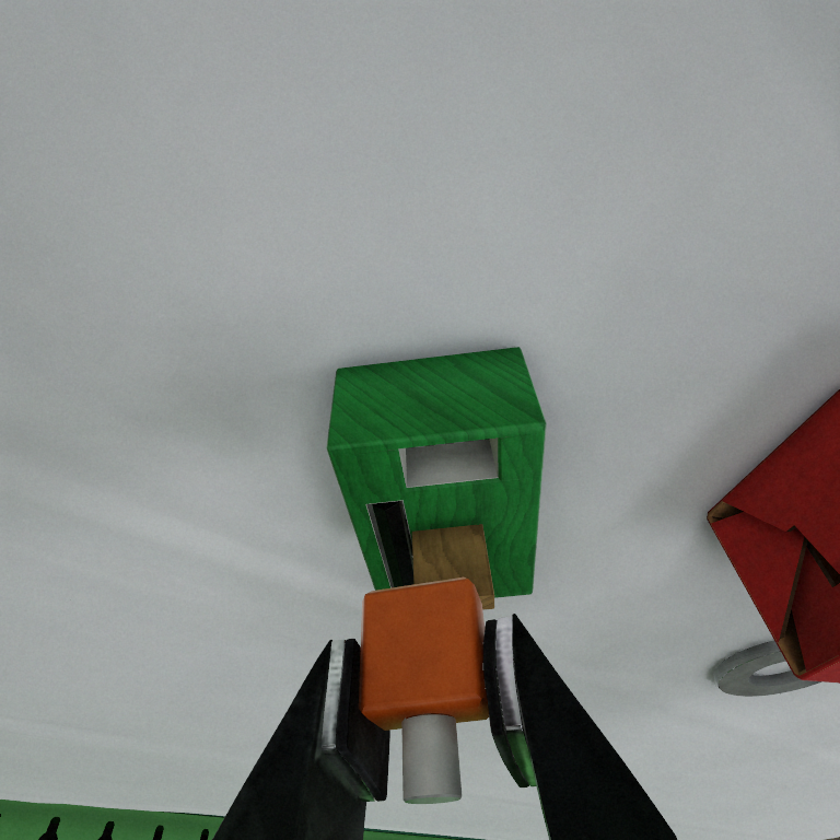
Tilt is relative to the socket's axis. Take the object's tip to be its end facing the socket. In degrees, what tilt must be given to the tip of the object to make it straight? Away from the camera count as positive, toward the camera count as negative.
+5°
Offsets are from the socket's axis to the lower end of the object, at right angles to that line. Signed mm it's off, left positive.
9.4 mm
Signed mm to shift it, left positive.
-9.4 mm
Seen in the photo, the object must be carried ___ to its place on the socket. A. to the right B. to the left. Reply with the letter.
A
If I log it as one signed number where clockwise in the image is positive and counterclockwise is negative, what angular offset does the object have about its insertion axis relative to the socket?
-8°
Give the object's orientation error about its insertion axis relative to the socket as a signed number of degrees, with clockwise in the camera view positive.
-8°
